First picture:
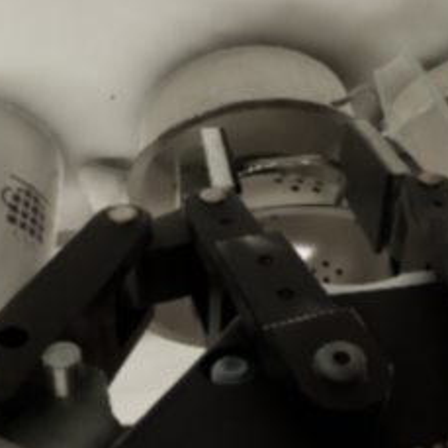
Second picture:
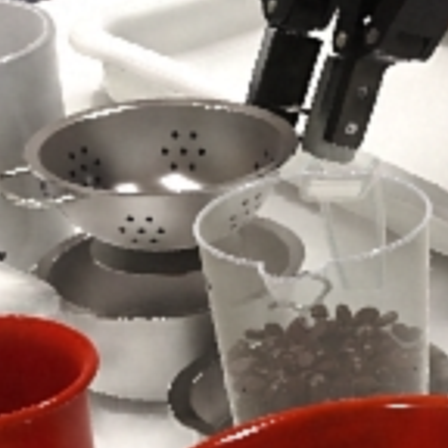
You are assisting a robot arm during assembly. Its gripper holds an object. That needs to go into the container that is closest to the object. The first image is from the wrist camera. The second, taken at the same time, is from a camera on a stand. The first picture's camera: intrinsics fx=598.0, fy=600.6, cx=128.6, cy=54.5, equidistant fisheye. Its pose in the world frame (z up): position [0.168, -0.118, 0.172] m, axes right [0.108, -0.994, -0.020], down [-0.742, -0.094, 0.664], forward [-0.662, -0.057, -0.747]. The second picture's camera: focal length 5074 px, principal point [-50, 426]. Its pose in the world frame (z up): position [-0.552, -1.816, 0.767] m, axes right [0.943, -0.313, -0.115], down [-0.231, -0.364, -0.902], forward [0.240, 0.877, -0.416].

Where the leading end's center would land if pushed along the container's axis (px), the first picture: [253, 189]
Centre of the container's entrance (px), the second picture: [168, 263]
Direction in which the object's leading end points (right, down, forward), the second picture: [0.07, 0.91, 0.40]
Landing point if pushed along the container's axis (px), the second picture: [167, 262]
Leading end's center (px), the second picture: [166, 248]
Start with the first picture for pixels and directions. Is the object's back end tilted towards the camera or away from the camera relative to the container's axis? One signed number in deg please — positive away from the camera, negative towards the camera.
-3
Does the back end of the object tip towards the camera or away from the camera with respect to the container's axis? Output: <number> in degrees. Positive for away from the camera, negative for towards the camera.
-3
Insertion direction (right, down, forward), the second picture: [0.12, 0.90, 0.42]
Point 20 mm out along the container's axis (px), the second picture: [163, 213]
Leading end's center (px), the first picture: [254, 200]
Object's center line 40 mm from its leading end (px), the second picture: [160, 146]
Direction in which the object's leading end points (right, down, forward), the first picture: [0.02, -0.63, 0.78]
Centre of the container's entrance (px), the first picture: [255, 189]
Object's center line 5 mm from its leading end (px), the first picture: [256, 211]
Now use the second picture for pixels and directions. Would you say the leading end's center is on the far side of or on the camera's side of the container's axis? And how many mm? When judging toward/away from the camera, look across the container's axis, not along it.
Far side, 0.7 mm
